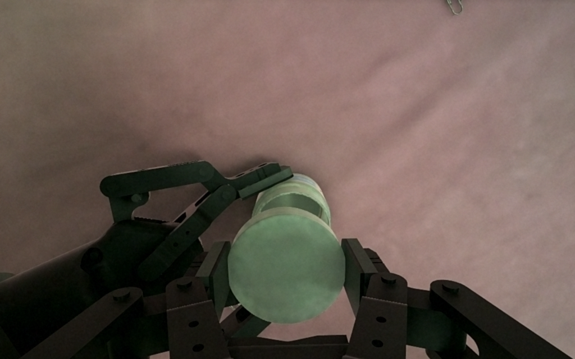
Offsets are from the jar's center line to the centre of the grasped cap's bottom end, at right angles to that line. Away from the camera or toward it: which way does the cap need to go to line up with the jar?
toward
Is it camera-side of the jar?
No.
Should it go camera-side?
Yes.
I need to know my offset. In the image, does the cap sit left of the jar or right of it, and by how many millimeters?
Left of it, 3.5 mm
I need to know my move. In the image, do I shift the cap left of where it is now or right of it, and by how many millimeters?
Right of it, 3.5 mm
